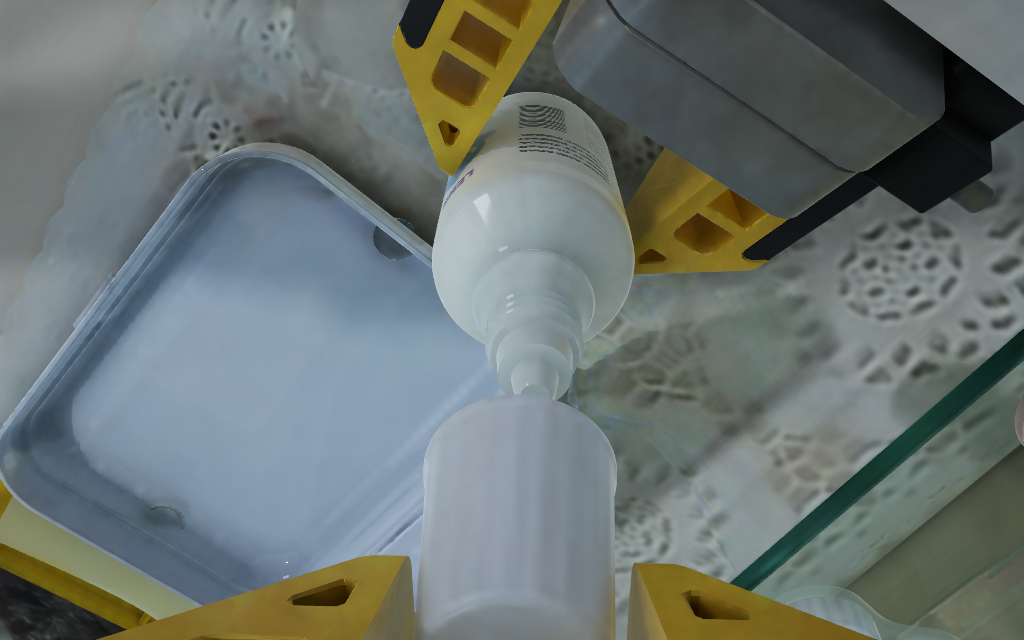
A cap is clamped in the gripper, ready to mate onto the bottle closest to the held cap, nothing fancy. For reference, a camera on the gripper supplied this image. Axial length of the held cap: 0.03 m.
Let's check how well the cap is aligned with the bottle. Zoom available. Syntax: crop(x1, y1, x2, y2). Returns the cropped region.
crop(270, 110, 800, 640)
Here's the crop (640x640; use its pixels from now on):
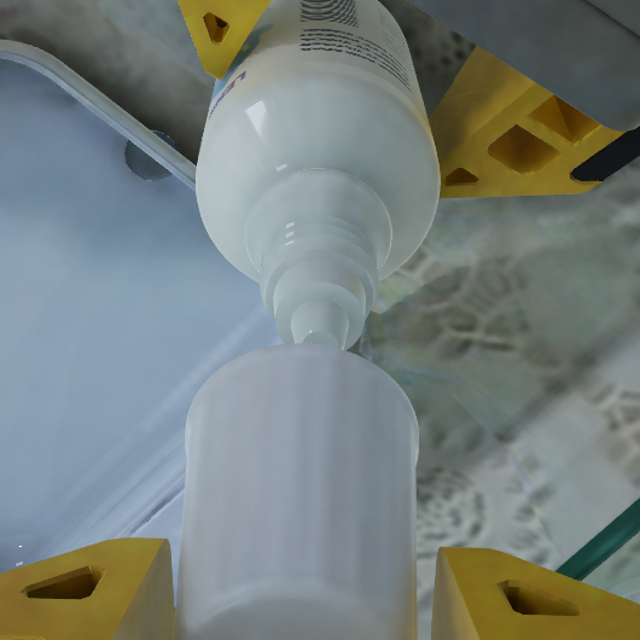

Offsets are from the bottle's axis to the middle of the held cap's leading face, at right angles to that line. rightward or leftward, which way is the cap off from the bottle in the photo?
leftward

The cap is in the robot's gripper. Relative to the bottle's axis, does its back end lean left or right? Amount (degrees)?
0 degrees

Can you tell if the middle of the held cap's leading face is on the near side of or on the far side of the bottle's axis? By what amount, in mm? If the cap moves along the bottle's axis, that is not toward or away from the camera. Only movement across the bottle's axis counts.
Near side, 8.9 mm

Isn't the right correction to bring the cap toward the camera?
No

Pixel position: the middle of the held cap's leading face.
(301, 436)

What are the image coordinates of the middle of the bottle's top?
(320, 346)

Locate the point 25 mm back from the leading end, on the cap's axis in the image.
(295, 625)

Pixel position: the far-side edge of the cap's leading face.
(301, 521)

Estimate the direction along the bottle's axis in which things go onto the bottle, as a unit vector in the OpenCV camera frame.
[0.03, -0.48, 0.88]

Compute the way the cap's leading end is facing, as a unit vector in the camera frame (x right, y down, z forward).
[0.03, -0.49, 0.87]

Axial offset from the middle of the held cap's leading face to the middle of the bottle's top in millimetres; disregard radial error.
30.6 mm

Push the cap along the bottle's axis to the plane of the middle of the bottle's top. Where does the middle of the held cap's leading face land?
(306, 290)

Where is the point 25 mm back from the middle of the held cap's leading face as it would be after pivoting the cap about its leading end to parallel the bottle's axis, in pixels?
(296, 621)

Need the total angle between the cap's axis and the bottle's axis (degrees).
1 degree
